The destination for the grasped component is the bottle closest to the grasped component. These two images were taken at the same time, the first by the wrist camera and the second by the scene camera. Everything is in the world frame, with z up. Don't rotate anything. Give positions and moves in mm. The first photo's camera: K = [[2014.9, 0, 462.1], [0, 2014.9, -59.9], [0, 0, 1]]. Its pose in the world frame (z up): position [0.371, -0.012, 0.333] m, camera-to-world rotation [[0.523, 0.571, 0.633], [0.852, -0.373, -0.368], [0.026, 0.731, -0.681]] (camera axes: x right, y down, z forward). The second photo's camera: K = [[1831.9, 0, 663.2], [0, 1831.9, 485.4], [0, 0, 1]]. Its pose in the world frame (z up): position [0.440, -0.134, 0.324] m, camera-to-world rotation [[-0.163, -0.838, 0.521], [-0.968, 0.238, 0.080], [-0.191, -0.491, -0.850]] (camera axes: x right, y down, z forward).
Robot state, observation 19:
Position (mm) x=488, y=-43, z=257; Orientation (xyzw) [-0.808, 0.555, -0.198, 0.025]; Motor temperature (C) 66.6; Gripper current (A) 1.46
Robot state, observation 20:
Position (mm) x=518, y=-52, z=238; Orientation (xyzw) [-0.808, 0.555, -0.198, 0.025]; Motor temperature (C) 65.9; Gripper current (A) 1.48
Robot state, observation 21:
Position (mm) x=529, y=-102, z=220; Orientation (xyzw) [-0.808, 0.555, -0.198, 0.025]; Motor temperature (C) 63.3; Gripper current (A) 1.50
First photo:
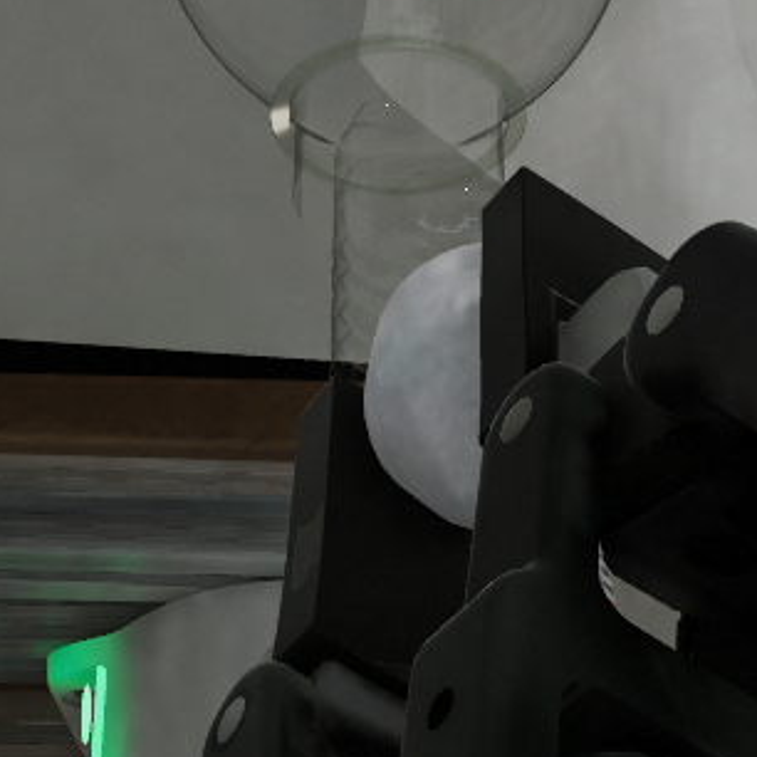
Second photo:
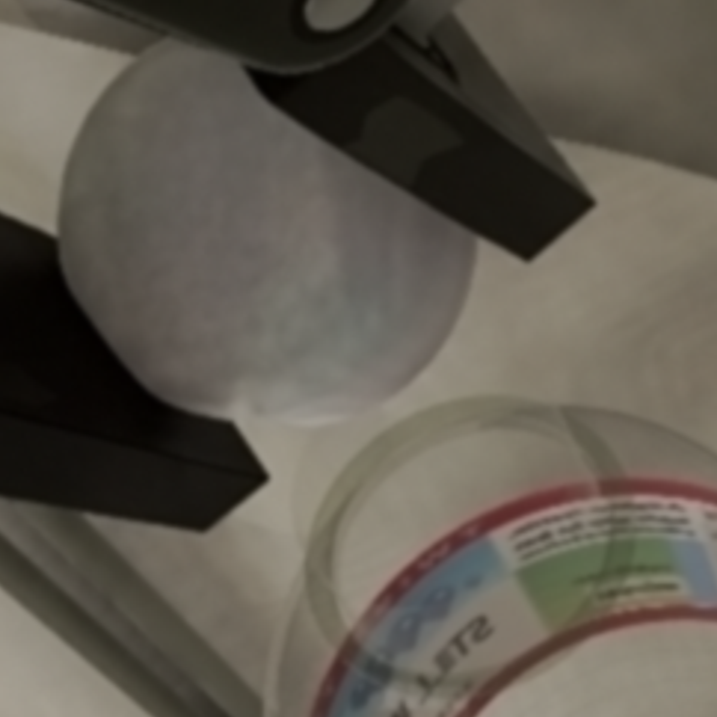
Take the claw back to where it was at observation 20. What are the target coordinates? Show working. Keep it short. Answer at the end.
Now at x=529, y=-102, z=220
Move by x=-11, y=50, z=18
x: 529 - 11 = 518
y: -102 + 50 = -52
z: 220 + 18 = 238
Final answer: x=518, y=-52, z=238

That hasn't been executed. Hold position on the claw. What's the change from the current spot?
x=0, y=0, z=0

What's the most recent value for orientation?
[-0.808, 0.555, -0.198, 0.025]
